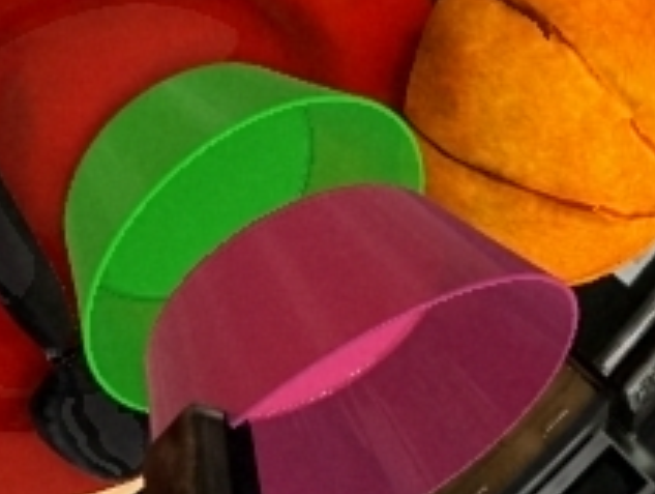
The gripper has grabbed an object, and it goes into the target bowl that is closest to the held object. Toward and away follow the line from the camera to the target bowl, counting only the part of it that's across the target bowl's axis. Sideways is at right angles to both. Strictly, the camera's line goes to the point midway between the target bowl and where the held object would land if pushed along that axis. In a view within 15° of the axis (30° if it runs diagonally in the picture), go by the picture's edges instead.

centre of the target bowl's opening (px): [272, 276]
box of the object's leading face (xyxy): [146, 180, 442, 414]
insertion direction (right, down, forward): [-0.47, -0.51, 0.72]
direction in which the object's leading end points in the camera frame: [-0.32, -0.58, 0.75]
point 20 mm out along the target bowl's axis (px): [311, 320]
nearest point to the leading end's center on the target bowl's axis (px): [302, 310]
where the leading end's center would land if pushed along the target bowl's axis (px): [274, 280]
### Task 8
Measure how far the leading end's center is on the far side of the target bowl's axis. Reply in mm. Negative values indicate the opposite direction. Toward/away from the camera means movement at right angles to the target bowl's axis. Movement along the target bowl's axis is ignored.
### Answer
+1.9
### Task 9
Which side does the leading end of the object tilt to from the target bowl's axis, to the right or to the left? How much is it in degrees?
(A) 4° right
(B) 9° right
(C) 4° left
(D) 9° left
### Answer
B
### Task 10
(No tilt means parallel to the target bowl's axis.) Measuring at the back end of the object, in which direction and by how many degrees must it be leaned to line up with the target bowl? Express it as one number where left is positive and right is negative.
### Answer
-9°
